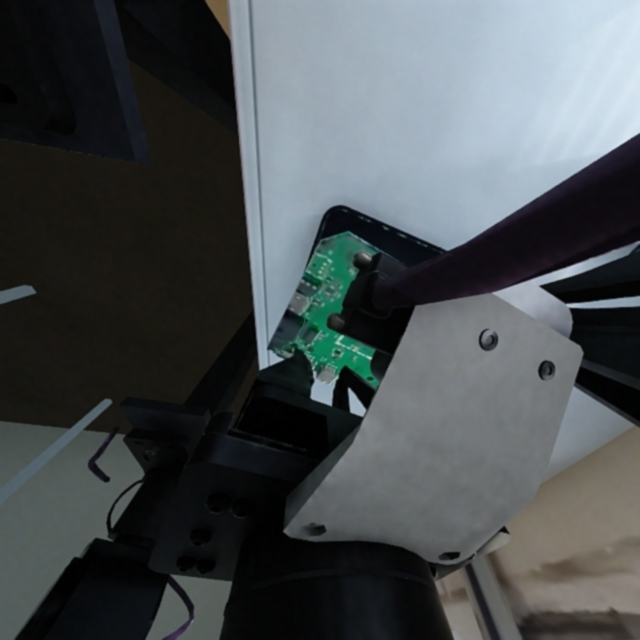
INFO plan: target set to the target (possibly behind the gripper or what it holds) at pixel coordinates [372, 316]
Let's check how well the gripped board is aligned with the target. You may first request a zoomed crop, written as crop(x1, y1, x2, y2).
crop(200, 160, 560, 520)
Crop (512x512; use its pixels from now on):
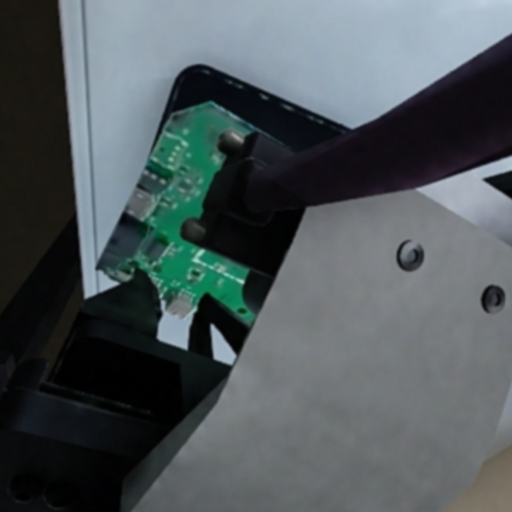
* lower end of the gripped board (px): (227, 246)
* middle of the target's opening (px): (245, 222)
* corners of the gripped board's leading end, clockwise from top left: (185, 85), (404, 216), (249, 333), (93, 270)
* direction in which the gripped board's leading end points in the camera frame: [0.09, -0.60, 0.79]
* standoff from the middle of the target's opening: 10.6 mm
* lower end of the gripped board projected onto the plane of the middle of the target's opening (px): (224, 235)
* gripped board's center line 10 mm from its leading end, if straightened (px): (230, 259)

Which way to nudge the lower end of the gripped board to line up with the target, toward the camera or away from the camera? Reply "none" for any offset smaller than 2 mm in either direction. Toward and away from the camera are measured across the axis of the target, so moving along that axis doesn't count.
toward

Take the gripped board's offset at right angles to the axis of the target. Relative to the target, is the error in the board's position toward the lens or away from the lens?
Away from the lens

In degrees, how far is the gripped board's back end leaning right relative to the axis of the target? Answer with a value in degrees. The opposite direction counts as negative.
-4

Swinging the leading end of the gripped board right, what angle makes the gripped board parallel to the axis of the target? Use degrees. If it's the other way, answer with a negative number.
-4

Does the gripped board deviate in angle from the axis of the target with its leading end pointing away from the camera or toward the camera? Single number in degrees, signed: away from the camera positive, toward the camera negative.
-5

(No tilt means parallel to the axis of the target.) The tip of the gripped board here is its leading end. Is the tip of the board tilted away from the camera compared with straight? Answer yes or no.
no

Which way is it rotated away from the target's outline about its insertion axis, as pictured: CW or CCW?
CW

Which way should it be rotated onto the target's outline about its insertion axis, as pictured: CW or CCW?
CCW
